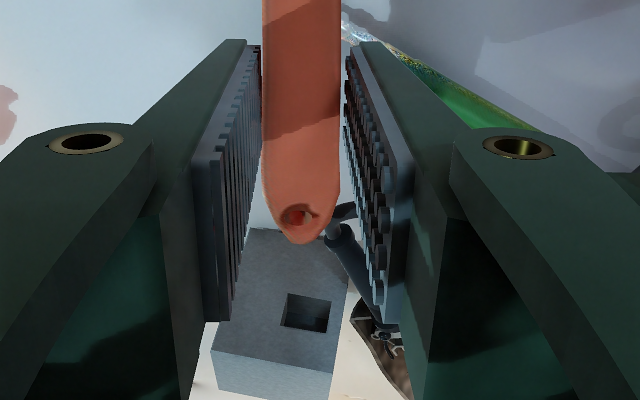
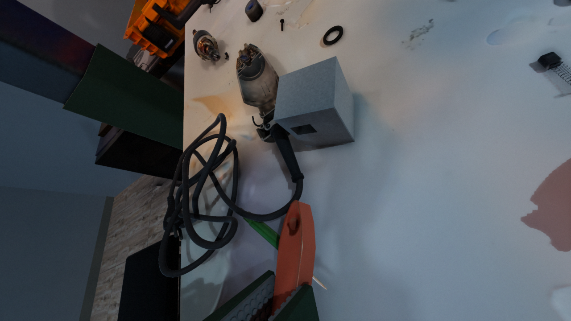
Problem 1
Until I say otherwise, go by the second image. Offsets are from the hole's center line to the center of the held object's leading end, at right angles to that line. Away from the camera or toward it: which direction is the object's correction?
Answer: Away from the camera.

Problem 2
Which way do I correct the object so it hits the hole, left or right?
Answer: left

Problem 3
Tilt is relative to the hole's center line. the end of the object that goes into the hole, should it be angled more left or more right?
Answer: left

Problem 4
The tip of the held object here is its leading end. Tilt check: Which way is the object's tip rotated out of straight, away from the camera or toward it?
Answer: The tip is rotated 3.7° away from the camera.

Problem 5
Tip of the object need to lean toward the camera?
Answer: Yes

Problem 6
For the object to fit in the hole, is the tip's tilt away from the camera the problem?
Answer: Yes
